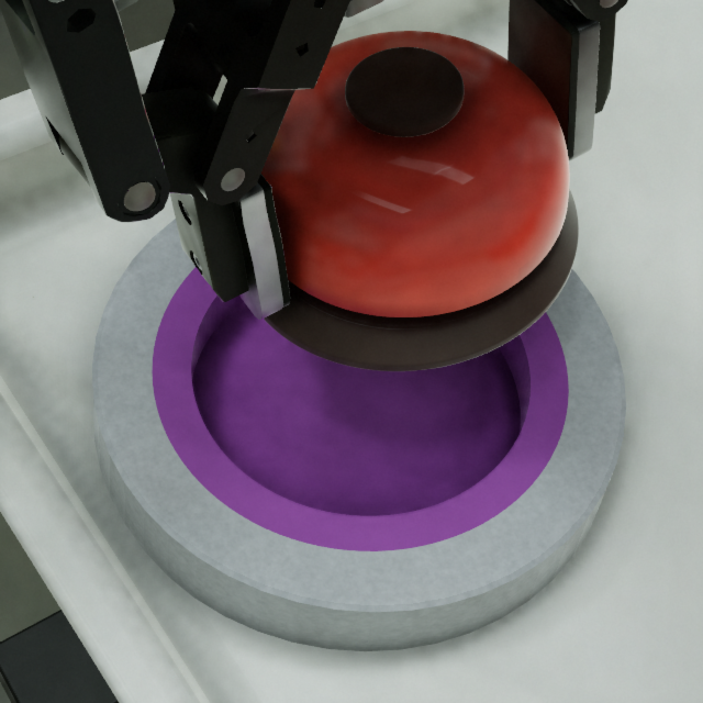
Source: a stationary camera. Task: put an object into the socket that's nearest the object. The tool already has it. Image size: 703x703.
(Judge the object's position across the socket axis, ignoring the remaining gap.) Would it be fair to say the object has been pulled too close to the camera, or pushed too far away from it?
pushed
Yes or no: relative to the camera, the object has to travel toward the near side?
Yes
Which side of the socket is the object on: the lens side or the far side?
the far side
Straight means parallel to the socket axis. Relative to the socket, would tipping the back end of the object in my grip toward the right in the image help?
Yes
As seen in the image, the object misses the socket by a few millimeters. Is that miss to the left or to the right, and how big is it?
To the right, 3.8 mm
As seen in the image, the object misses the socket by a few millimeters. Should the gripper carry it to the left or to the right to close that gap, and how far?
To the left, 3.8 mm
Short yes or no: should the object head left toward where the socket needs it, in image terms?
Yes
